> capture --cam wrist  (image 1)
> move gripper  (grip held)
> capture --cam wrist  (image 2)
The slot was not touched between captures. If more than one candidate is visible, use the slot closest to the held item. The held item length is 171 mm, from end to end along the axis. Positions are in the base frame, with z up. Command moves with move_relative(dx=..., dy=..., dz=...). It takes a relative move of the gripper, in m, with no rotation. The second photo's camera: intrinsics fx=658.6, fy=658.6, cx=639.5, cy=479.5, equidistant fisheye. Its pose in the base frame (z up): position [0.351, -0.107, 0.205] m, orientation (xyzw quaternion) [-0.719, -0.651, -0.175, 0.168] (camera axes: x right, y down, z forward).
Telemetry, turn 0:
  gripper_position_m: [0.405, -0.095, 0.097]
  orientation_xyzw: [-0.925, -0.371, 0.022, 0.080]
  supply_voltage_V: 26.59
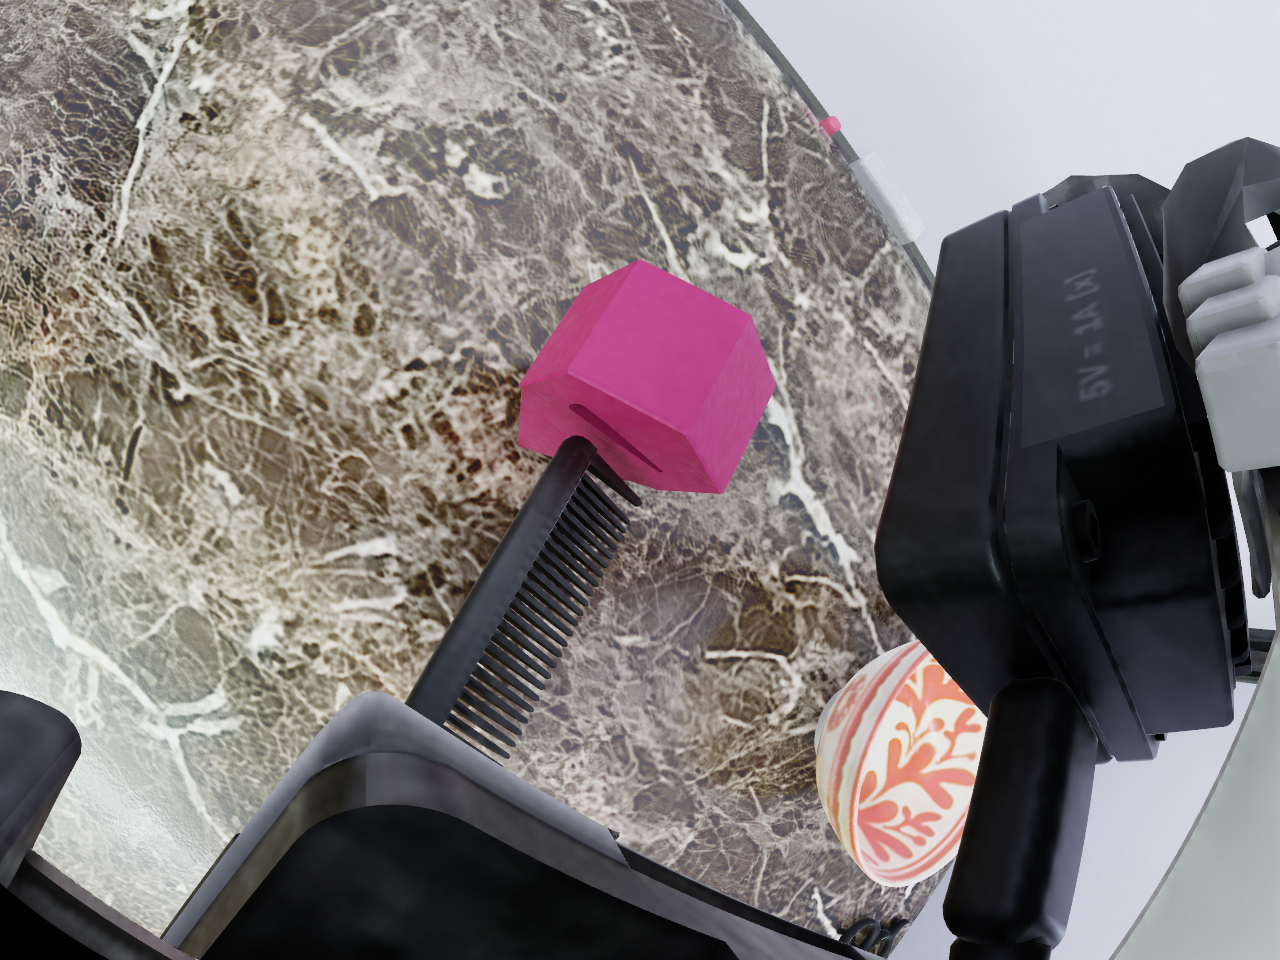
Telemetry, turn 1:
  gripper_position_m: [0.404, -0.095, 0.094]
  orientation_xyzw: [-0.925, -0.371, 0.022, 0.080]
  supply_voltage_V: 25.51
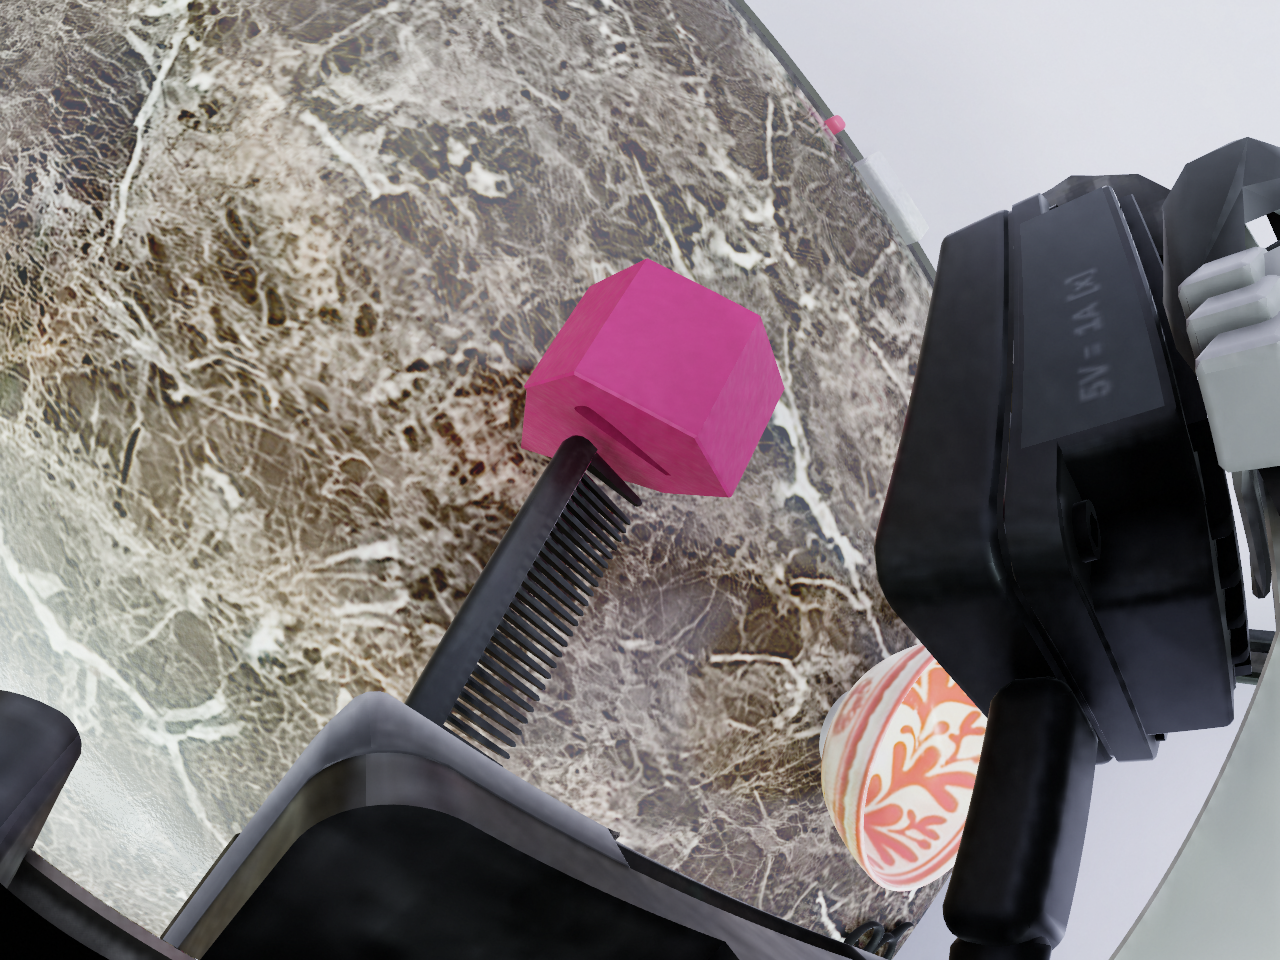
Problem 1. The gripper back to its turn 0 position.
move_relative(dx=0.001, dy=0.000, dz=0.003)
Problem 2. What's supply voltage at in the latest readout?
25.51 V
